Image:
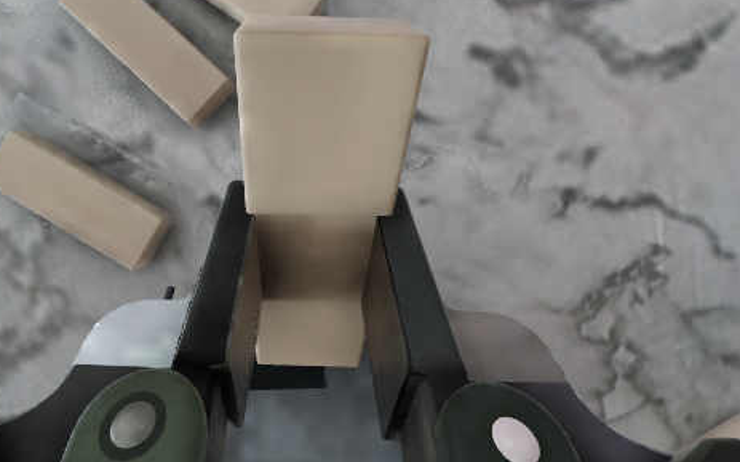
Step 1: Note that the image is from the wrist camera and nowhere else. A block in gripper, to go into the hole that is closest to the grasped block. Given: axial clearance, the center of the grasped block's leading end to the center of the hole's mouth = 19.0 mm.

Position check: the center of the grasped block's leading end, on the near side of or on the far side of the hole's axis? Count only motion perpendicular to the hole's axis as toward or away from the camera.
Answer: near side

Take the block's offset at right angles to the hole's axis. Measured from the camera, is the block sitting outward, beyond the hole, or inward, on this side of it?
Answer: Inward

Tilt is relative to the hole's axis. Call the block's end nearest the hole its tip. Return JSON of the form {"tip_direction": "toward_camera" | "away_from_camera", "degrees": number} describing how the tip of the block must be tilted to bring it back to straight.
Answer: {"tip_direction": "toward_camera", "degrees": 4.0}

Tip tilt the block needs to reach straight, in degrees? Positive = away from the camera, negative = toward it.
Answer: -4.0°

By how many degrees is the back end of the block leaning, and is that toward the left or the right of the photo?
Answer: 3.6°, toward the right.

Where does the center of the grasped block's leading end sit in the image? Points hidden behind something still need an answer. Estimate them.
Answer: (307, 340)

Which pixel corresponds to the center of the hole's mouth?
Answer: (283, 364)

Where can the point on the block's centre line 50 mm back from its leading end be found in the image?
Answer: (318, 176)

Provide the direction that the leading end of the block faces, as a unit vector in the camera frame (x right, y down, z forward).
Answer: [-0.02, 0.82, 0.57]

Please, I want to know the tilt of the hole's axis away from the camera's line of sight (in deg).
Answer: 34.1 degrees

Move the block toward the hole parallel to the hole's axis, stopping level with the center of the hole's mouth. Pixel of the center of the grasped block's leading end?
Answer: (309, 383)

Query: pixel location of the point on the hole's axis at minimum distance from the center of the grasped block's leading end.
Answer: (278, 322)
